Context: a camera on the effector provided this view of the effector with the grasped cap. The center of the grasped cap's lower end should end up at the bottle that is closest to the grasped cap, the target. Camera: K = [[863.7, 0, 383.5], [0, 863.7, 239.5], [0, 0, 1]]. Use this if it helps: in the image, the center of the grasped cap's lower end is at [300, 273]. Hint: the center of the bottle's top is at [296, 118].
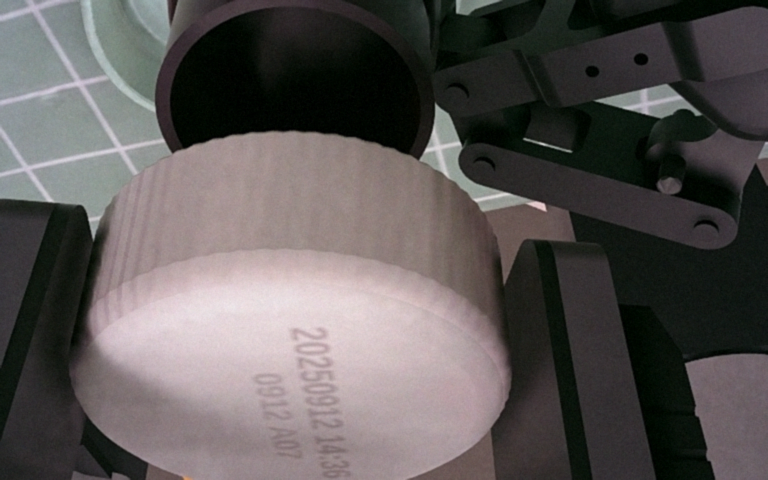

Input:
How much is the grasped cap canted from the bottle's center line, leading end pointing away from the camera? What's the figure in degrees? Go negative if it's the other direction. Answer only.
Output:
-5.0
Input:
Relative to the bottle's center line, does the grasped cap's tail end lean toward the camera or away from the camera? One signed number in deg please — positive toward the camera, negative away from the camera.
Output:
-5.0
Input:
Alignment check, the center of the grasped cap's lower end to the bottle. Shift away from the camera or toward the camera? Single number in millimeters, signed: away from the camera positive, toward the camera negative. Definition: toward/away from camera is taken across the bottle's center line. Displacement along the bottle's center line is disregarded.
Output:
0
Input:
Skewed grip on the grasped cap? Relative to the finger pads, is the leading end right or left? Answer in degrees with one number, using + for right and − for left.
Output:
-0.7
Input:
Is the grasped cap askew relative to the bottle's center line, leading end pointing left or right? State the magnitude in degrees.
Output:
Left, 0.4°
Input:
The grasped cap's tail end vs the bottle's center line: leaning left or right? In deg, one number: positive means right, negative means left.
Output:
+0.4
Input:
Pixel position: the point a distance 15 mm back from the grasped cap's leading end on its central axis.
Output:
[293, 401]
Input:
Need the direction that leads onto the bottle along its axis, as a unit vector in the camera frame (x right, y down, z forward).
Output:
[-0.02, -0.71, 0.70]
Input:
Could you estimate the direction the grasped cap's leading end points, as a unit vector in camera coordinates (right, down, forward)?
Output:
[-0.02, -0.77, 0.63]
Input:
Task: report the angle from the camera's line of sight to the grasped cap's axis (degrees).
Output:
52.9°
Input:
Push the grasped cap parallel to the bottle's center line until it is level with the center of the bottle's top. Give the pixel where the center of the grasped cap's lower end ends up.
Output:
[310, 120]
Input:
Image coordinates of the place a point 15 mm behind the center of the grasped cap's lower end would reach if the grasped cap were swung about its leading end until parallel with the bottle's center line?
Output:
[293, 393]
